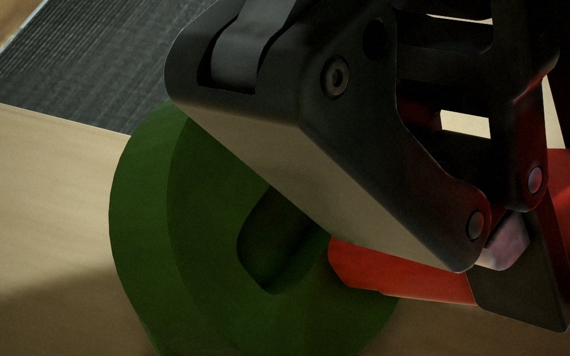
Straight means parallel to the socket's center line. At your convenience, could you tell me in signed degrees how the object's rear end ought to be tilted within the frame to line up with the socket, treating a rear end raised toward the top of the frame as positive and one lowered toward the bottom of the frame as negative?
+9°
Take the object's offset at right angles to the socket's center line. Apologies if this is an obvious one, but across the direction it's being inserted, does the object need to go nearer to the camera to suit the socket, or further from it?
nearer
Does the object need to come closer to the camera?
Yes.
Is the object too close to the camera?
No.
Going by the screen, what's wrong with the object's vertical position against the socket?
It's low
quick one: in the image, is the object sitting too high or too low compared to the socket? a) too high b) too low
b
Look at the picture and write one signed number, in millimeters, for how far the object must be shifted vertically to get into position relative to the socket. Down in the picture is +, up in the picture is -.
-4.6 mm
